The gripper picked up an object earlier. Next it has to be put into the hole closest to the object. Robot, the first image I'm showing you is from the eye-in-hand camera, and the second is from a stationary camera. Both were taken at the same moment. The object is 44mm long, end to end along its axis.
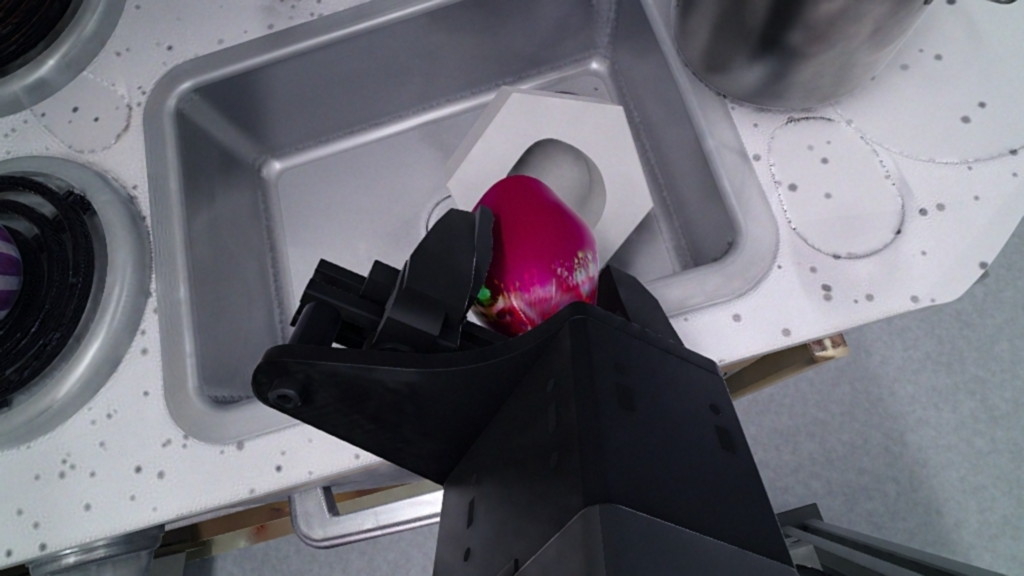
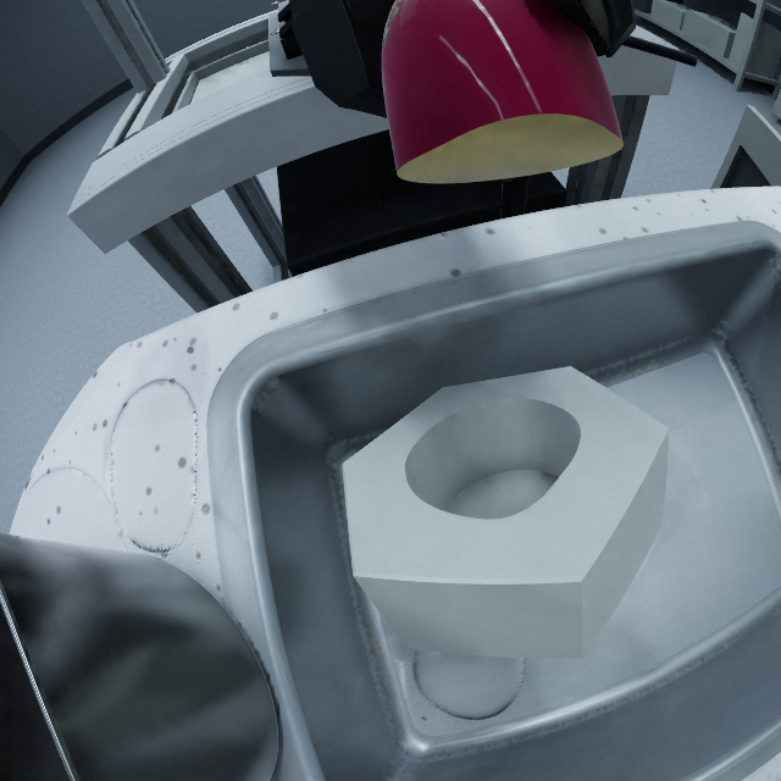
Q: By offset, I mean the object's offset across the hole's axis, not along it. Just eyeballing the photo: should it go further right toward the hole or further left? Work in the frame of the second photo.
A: It should go further left.
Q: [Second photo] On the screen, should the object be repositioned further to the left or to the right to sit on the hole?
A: It should be repositioned further to the left.
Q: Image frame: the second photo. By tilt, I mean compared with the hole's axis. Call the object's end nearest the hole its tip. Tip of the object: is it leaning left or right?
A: Left.
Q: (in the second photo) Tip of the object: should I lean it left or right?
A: Right.
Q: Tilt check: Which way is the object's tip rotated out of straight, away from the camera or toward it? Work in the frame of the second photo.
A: The tip is rotated 9° toward the camera.
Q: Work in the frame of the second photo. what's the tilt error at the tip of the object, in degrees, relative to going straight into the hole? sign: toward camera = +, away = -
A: +9°
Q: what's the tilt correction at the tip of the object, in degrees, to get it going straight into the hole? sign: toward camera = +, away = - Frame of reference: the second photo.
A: -9°
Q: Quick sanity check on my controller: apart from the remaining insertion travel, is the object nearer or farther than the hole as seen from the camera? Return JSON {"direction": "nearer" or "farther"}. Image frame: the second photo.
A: {"direction": "nearer"}
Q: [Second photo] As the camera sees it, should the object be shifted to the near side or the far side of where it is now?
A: the far side
